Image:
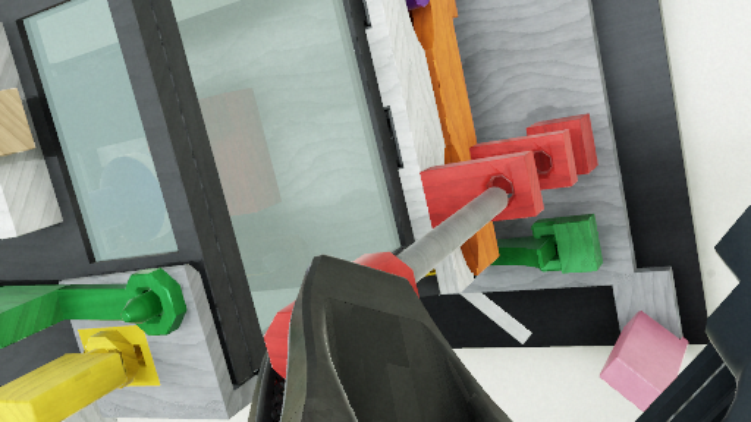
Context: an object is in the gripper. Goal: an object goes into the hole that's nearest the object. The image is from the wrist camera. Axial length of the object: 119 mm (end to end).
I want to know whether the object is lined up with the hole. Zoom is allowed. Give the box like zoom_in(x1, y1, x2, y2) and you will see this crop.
zoom_in(440, 100, 590, 250)
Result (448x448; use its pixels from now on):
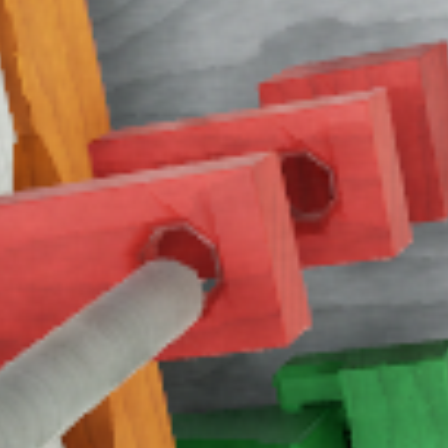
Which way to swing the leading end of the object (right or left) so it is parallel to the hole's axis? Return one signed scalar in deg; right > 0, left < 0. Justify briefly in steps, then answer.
Leading end at (184, 281)
30 mm back along its center line: (85, 359)
If it were straight, that would be at (80, 355)
The difference has a component of 5.1 px right
At about 9.93 px/mm, that's 5.1 / 9.93 = 0.5 mm
Its tail end leans asin(0.5 / 30) = 1° that way, so its leading end points left
Final answer: 1
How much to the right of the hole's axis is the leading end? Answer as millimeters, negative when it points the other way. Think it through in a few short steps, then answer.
Leading end at (184, 281), hole at (172, 270)
Gap along the axis ≈ 2.9 mm
Pushed straight in, it lands at (194, 275)
Its miss has a component of 21.9 px right
Scale that way ≈ 8.96 px/mm
Offset = 21.9 / 8.96 = 2.4 mm
Final answer: 2.4
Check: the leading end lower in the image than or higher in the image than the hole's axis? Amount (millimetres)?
Lower, 0.2 mm
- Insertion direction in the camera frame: [0.47, -0.25, 0.85]
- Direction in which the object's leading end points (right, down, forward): [0.46, -0.27, 0.85]
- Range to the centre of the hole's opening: 25.4 cm
